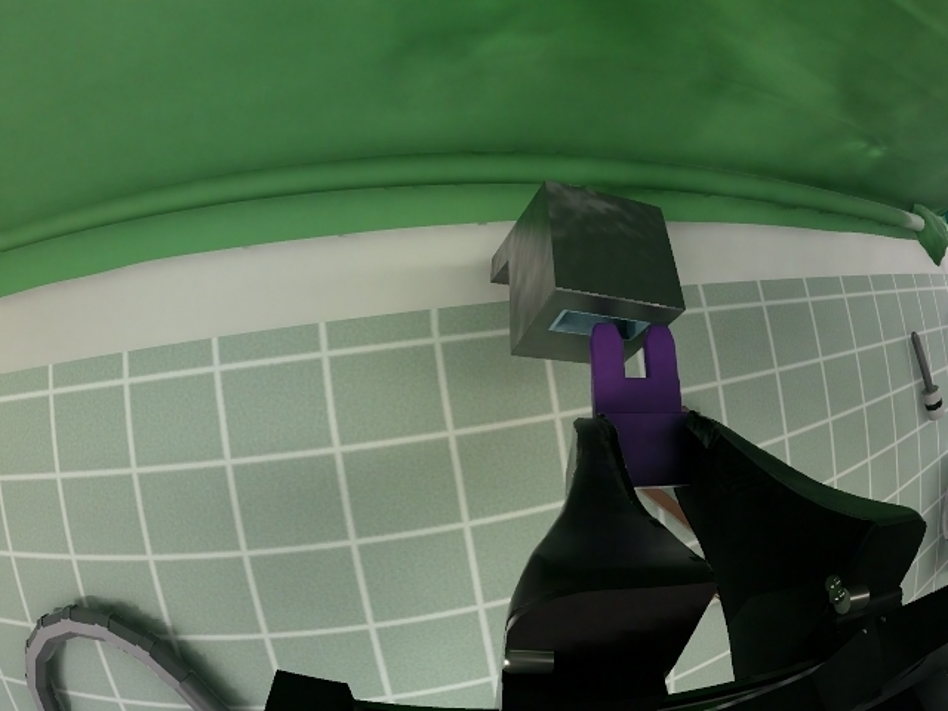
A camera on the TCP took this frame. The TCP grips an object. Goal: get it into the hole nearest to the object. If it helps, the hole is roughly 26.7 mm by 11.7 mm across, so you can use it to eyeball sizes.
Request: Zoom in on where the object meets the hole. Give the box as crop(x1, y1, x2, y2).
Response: crop(520, 230, 800, 510)
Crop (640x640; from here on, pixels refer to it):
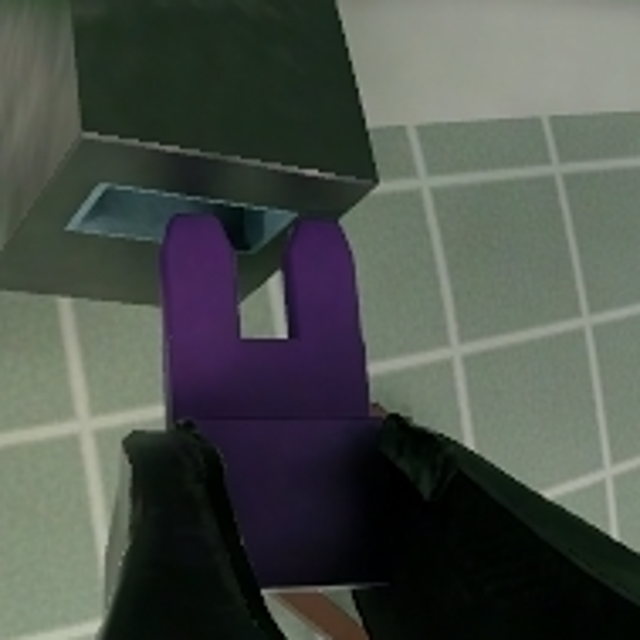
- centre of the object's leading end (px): (254, 219)
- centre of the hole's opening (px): (182, 221)
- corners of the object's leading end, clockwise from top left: (169, 210), (344, 217), (333, 229), (162, 222)
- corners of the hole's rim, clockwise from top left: (106, 186), (289, 213), (248, 251), (74, 228)
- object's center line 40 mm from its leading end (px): (275, 532)
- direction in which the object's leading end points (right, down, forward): [0.03, -0.94, 0.33]
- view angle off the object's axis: 68°
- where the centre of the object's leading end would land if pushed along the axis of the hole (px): (252, 204)
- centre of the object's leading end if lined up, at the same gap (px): (184, 236)
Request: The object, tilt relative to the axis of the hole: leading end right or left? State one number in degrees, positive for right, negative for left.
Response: 2
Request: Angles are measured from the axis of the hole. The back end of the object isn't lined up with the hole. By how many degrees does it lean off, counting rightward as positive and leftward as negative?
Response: -2°
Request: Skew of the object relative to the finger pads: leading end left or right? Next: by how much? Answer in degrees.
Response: 0°
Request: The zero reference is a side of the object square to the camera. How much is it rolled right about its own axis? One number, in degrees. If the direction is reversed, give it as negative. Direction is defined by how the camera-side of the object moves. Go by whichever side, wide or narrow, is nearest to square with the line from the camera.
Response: 19
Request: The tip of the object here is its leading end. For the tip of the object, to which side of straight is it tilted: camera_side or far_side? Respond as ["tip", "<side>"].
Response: ["tip", "camera_side"]
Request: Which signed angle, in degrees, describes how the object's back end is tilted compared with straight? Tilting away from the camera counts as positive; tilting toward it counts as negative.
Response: +5°
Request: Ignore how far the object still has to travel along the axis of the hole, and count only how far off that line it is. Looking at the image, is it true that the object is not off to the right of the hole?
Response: No
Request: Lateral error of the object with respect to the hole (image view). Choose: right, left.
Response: Right
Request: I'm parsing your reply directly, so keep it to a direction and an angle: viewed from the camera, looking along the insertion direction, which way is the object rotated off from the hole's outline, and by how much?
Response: counterclockwise 12°
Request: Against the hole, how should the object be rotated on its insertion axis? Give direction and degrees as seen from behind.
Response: Clockwise 12°
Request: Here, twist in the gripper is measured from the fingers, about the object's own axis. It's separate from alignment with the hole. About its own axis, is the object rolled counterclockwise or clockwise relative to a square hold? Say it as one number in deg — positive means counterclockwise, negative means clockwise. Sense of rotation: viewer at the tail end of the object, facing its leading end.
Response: 2
